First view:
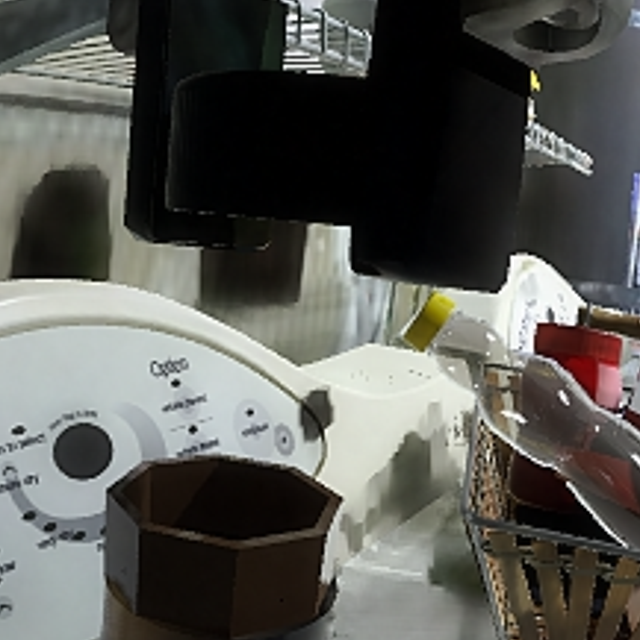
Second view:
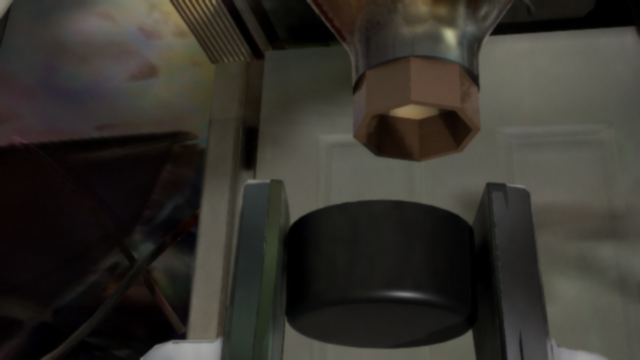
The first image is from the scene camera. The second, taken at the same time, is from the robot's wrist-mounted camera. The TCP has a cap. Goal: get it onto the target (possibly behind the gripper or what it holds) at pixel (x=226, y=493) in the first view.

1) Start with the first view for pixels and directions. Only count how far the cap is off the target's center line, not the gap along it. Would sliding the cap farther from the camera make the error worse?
Yes
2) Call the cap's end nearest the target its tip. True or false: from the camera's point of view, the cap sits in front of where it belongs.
False
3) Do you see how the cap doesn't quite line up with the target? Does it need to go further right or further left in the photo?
It needs to go further left.
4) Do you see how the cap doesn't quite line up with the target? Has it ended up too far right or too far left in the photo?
It's ended up too far right.
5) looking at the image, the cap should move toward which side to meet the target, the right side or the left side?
the left side
